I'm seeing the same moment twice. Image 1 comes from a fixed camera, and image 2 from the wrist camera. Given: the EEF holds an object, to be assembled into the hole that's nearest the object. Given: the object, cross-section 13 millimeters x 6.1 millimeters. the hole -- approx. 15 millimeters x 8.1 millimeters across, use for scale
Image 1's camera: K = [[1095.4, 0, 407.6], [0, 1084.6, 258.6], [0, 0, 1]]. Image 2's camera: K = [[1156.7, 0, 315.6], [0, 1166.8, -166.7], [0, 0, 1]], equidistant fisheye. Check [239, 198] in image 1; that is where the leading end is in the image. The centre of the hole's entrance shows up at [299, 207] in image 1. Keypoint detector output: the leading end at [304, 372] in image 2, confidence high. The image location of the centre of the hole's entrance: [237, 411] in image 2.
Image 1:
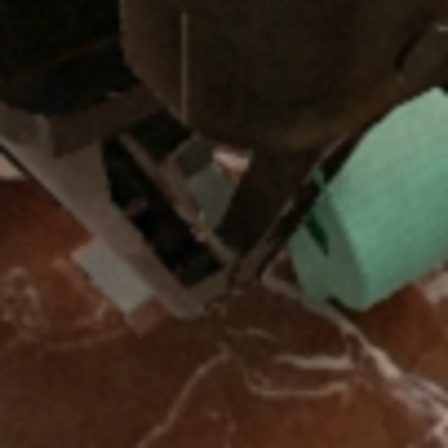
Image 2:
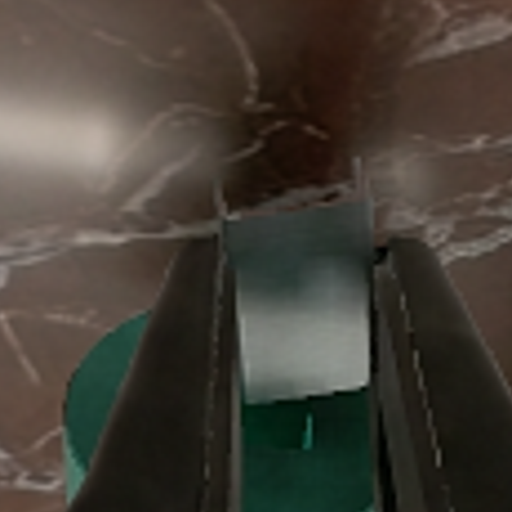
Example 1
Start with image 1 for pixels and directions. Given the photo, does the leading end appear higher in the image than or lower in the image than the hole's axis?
higher
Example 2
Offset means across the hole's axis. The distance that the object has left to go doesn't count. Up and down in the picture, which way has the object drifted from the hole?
Up
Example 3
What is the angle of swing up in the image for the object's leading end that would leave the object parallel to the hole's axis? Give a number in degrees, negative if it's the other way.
-8
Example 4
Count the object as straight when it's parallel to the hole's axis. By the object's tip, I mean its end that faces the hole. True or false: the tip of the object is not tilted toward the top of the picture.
False
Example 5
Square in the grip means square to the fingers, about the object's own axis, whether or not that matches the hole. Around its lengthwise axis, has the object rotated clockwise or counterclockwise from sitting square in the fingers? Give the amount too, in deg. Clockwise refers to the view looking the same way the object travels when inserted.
8° counterclockwise
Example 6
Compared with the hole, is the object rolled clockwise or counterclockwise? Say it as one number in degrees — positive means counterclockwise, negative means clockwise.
13
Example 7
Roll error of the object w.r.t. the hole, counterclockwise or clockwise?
counterclockwise
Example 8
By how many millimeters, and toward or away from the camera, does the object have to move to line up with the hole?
3.1 mm toward the camera.
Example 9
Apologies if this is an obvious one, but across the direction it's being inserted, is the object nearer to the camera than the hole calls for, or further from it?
further
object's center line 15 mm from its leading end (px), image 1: [154, 261]
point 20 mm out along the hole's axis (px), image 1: [173, 277]
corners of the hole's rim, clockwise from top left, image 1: [269, 154], [327, 235], [327, 259], [272, 181]
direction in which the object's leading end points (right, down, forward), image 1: [0.73, -0.60, 0.33]
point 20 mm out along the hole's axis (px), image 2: [253, 266]
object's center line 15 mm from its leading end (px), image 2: [297, 259]
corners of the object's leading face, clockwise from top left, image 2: [233, 360], [363, 341], [376, 384], [242, 405]
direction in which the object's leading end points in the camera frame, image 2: [0.04, 0.94, 0.35]
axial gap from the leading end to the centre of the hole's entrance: 6.2 mm
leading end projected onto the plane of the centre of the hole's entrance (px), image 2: [297, 413]
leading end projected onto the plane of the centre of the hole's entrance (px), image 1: [276, 178]
